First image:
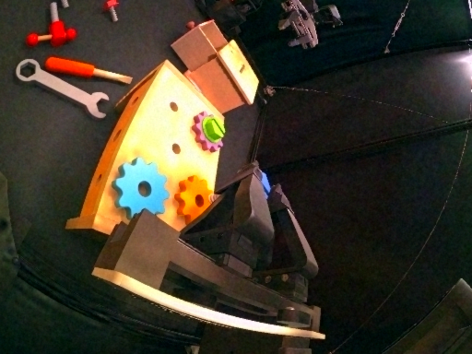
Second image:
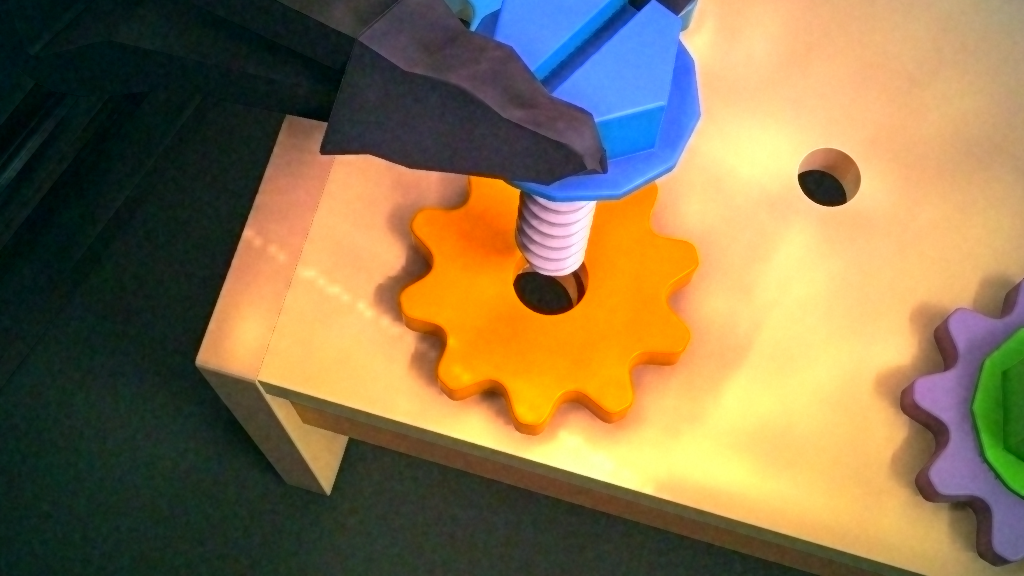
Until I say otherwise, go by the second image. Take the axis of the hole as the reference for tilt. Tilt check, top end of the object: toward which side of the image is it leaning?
Right

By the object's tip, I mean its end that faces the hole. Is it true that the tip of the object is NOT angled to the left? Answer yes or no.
no

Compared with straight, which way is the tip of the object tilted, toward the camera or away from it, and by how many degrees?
Toward the camera, 9°

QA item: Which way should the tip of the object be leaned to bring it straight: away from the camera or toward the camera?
The tip should be leaned 9° away from the camera.
